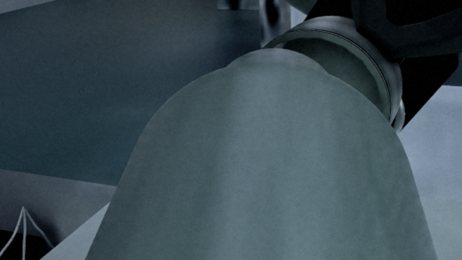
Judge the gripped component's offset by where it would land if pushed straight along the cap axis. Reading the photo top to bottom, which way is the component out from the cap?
Toward the top
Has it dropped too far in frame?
No
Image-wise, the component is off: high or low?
High
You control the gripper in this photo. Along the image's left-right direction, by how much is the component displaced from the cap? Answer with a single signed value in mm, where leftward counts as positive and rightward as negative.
+9.6 mm
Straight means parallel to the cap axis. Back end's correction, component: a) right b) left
b
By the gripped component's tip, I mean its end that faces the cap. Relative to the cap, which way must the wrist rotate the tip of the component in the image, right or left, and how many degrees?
Right, 18 degrees
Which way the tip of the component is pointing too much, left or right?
It points too much to the left.
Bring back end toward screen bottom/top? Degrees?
Toward screen top, 9°
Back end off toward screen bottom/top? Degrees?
Toward screen bottom, 9°
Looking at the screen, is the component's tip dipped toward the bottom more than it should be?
No
